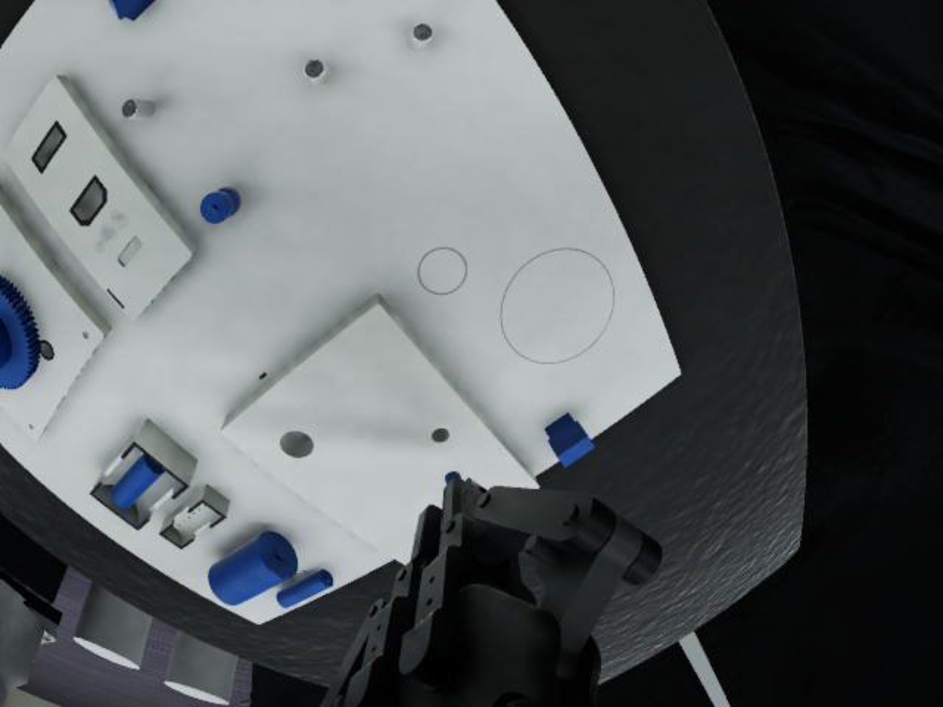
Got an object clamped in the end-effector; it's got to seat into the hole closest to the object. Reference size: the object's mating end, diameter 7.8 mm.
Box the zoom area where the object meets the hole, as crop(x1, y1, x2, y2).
crop(360, 360, 510, 510)
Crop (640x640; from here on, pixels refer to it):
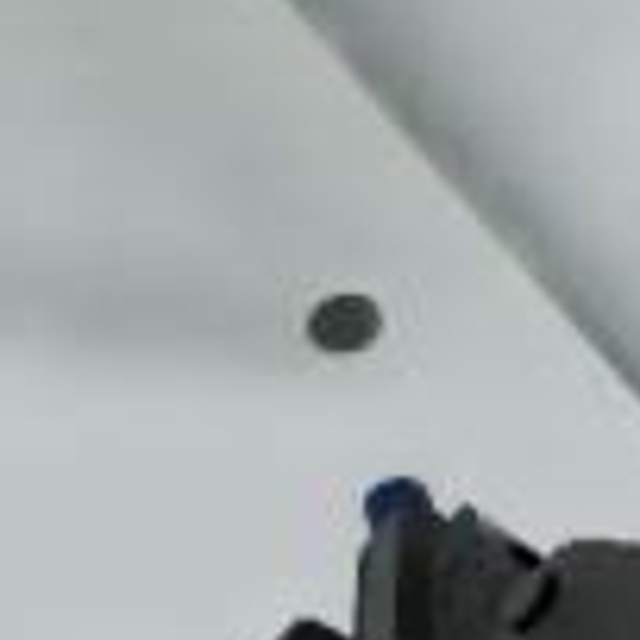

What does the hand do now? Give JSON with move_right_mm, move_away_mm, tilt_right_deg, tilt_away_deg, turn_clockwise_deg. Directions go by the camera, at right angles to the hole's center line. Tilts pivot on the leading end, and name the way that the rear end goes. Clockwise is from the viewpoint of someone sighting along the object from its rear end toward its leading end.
{"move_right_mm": -0.3, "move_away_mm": -10.0, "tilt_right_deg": 0, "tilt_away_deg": -1, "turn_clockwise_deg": 0}
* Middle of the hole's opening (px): (345, 325)
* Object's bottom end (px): (395, 499)
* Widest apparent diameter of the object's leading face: 69 px
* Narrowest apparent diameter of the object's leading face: 47 px
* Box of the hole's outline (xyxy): [308, 295, 382, 354]
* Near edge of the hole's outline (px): (337, 297)
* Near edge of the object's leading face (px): (389, 475)
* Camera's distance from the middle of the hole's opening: 21.9 cm
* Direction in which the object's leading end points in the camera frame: [-0.23, -0.47, 0.85]
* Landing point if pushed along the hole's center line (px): (364, 385)
